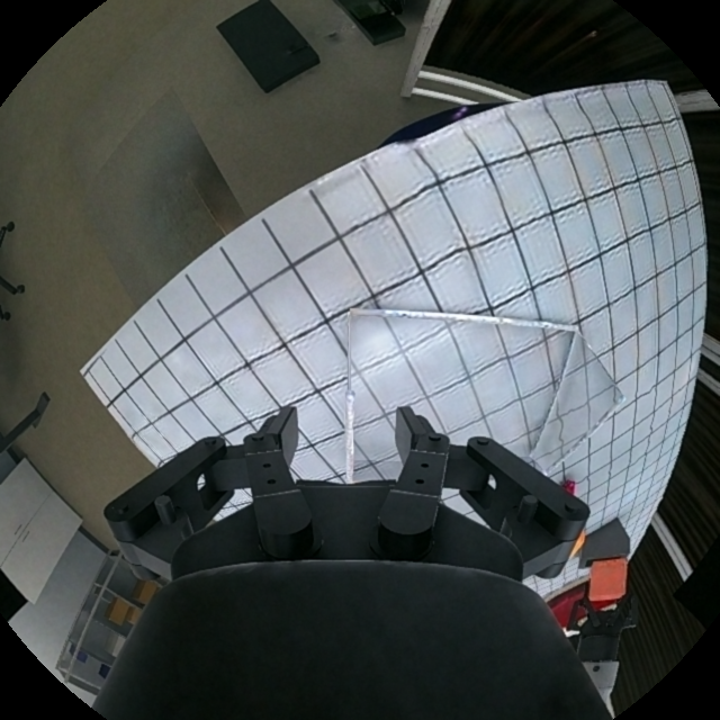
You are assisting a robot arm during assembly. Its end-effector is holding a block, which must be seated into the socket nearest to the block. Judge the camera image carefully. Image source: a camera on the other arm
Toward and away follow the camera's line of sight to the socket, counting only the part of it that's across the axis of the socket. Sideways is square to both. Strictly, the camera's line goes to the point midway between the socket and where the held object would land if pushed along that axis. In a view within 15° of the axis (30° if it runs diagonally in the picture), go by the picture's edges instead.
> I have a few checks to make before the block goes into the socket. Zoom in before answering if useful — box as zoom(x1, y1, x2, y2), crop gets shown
zoom(560, 510, 680, 630)
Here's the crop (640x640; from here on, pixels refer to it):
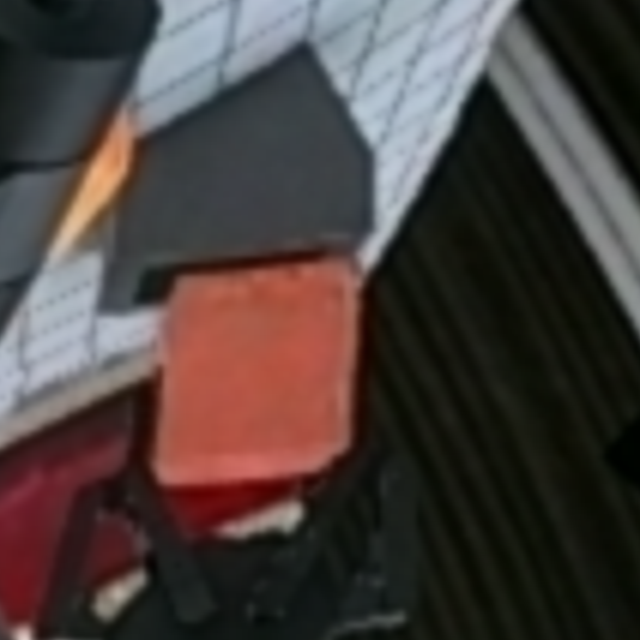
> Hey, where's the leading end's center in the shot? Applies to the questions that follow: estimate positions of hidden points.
(258, 287)
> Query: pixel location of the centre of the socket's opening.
(226, 279)
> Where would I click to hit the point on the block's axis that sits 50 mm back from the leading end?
(247, 417)
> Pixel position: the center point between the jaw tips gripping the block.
(251, 368)
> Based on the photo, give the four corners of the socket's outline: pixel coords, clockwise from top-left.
(144, 266), (329, 248), (300, 290), (131, 305)
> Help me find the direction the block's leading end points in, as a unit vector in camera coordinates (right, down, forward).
[0.36, -0.65, 0.67]
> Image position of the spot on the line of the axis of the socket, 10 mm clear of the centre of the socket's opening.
(224, 305)
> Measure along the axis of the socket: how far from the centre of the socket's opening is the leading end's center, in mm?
5.4 mm
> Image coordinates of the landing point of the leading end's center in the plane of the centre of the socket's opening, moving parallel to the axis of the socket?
(259, 273)
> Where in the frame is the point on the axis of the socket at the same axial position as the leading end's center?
(225, 293)
